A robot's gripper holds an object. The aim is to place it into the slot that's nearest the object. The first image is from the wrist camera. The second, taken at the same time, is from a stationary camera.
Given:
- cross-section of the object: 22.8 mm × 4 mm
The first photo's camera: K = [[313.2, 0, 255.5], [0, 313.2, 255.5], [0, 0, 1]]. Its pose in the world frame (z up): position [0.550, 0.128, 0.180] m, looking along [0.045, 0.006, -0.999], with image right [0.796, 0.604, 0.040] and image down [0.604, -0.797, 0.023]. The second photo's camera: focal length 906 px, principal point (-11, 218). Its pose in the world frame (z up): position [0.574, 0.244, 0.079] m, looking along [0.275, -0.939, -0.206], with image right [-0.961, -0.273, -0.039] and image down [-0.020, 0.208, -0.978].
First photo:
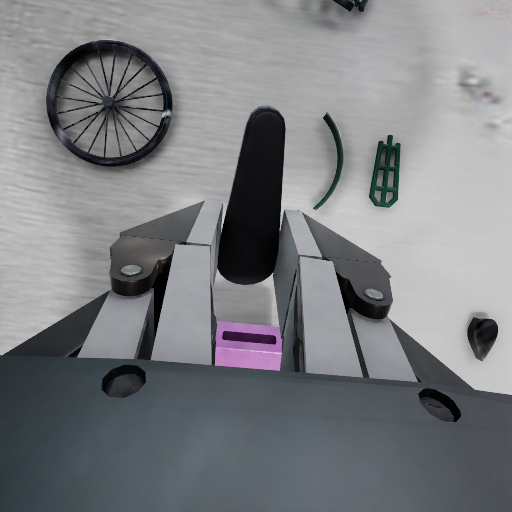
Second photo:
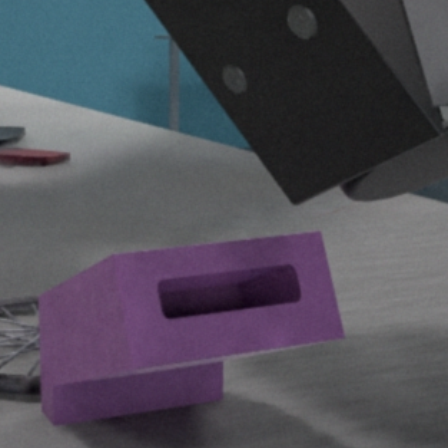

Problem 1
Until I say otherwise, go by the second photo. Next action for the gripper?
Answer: Swing the object's rear end 12° toward the bottom of the picture, pivoting on its leading end. Twist it 6° clockwise, as seen from its rear end. Shift the object 6.2 mm toward the bottom of the picture and 7.0 mm toward the viewer. Then slide it straight in.
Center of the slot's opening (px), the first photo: (249, 337)
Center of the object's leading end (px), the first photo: (243, 282)
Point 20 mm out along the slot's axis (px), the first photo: (254, 301)
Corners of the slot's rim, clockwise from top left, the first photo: (223, 330), (276, 335), (276, 344), (221, 339)
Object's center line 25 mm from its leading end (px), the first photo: (250, 230)
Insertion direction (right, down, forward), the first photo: [-0.11, 0.89, 0.43]
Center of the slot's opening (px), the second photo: (230, 291)
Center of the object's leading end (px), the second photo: (378, 188)
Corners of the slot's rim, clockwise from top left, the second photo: (155, 280), (294, 263), (303, 301), (163, 320)
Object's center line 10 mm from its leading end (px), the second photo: (424, 150)
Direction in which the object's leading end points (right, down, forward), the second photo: [-0.18, 0.43, 0.88]
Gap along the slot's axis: 33.5 mm
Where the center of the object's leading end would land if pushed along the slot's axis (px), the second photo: (251, 242)
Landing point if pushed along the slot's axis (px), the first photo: (236, 347)
